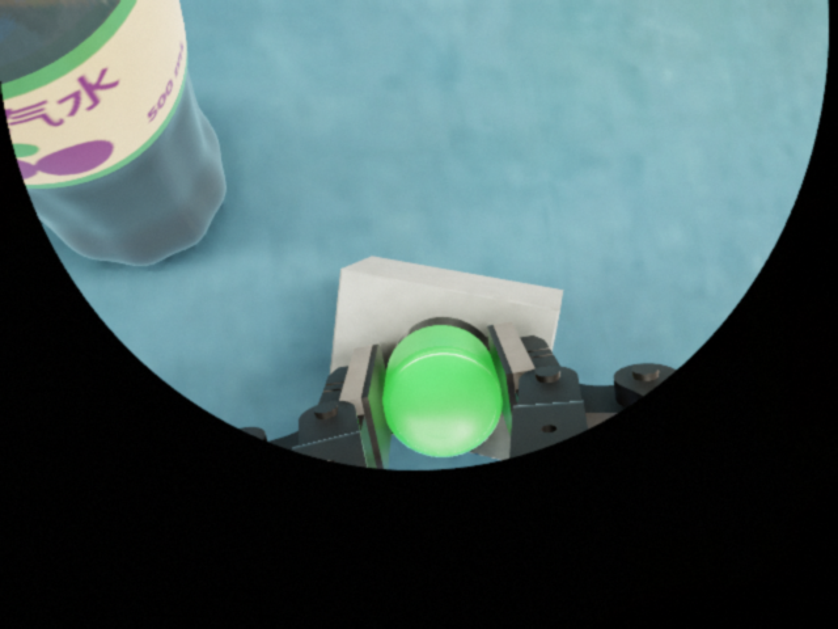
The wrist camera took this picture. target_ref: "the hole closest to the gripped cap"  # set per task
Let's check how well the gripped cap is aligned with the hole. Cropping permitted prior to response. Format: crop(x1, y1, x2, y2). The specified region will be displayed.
crop(360, 270, 580, 490)
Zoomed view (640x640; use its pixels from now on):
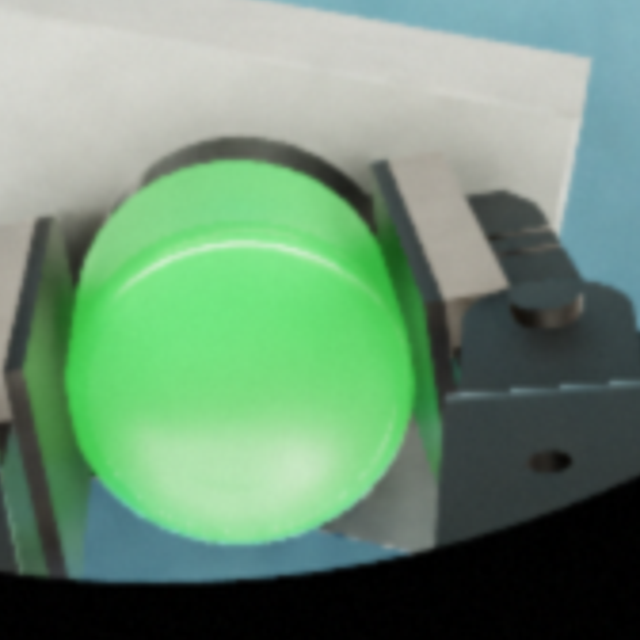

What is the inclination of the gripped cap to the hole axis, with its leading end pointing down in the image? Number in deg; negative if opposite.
-4

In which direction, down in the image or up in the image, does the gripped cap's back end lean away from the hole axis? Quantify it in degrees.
down, 4 deg

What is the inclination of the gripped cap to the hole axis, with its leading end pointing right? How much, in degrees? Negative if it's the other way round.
-14

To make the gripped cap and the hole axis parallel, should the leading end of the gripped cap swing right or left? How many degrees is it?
right, 14 deg

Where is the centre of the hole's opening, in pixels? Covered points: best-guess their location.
(247, 292)

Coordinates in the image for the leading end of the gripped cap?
(234, 311)

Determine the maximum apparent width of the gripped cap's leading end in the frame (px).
317 px

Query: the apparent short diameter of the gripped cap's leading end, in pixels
293 px

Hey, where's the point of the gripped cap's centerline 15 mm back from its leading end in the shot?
(239, 375)

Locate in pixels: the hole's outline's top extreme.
(249, 136)

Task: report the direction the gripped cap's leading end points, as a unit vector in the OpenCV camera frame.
[0.01, -0.28, 0.96]

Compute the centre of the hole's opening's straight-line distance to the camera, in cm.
18.6 cm

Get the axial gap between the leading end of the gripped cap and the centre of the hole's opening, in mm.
6.7 mm

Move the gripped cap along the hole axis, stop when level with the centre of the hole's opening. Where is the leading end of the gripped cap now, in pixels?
(248, 291)

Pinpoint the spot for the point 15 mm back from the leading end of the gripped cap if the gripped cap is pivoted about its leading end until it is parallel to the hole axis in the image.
(199, 363)

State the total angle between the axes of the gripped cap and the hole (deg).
14 deg
